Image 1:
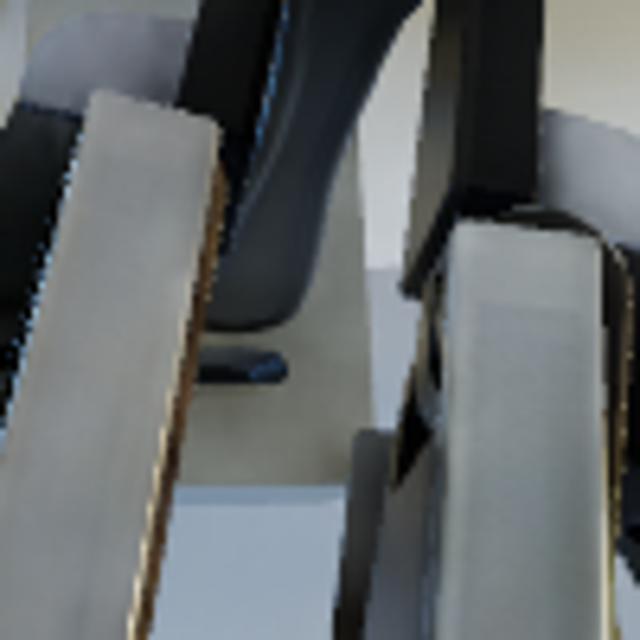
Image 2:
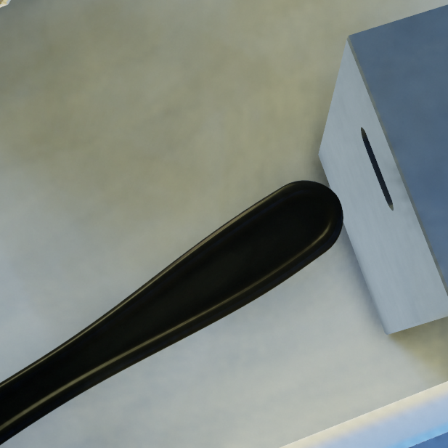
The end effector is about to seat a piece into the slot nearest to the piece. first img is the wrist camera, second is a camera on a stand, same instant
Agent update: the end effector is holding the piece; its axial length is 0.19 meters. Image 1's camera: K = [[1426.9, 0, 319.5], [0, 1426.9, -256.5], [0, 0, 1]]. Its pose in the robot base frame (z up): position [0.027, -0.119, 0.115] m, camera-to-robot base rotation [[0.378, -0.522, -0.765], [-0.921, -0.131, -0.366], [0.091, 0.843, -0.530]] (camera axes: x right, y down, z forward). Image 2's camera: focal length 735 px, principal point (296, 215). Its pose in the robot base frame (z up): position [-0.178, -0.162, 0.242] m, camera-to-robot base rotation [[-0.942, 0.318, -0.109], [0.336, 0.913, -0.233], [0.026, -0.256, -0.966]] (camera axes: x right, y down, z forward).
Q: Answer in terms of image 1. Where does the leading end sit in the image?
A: (235, 327)
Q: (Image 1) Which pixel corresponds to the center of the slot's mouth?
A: (228, 365)
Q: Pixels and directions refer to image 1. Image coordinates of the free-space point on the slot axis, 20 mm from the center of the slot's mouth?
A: (269, 341)
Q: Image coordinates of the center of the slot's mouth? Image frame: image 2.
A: (376, 169)
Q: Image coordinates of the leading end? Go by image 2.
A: (336, 196)
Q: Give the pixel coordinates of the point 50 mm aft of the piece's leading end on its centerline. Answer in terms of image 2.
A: (164, 311)
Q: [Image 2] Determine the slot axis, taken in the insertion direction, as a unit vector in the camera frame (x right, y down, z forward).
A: [0.94, -0.32, 0.11]
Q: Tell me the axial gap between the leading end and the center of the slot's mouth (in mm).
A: 11 mm
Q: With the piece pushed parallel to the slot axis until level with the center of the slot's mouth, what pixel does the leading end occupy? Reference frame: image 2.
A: (377, 182)
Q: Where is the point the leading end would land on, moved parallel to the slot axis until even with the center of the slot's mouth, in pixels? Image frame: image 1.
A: (214, 340)
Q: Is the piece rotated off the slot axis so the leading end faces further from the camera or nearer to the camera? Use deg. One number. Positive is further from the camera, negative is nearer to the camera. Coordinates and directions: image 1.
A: 10
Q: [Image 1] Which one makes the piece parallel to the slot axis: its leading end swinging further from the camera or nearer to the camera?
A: nearer
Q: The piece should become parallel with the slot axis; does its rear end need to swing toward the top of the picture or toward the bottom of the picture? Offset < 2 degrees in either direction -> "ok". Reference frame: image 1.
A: down
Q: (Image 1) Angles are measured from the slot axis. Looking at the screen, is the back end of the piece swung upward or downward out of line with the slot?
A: upward
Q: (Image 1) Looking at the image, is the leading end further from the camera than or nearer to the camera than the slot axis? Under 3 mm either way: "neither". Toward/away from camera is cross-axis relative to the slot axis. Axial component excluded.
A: neither
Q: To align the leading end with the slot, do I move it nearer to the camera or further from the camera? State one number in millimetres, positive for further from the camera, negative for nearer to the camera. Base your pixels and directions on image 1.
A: 0
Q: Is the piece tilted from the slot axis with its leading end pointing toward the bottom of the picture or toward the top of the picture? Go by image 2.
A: up
